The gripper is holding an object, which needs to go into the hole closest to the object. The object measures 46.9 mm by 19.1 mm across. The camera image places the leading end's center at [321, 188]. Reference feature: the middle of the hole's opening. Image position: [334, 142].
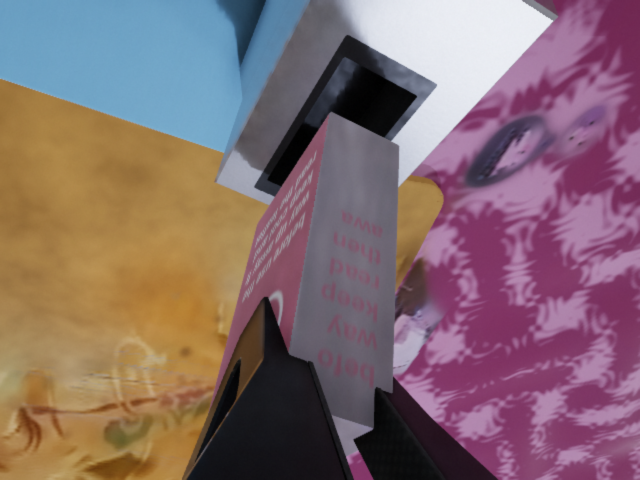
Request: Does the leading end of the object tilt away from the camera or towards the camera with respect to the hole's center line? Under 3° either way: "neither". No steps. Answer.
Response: neither
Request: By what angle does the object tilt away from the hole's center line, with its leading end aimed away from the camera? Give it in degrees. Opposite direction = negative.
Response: 0
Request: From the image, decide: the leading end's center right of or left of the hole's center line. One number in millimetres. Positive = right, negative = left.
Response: -1.9
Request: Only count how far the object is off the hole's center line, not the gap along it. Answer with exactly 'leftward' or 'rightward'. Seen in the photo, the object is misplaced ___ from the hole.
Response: leftward
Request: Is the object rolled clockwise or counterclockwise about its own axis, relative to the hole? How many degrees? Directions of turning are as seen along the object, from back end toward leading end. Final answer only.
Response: 0°
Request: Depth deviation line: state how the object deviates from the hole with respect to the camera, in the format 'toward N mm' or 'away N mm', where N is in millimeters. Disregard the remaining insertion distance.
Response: away 2.3 mm
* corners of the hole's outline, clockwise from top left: [344, 56], [417, 96], [327, 206], [266, 180]
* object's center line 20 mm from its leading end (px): [312, 245]
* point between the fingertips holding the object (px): [293, 333]
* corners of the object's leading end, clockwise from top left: [330, 110], [400, 144], [314, 247], [257, 223]
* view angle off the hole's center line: 40°
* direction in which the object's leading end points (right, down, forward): [0.12, -0.76, 0.64]
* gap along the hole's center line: 16.8 mm
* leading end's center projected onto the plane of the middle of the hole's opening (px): [327, 147]
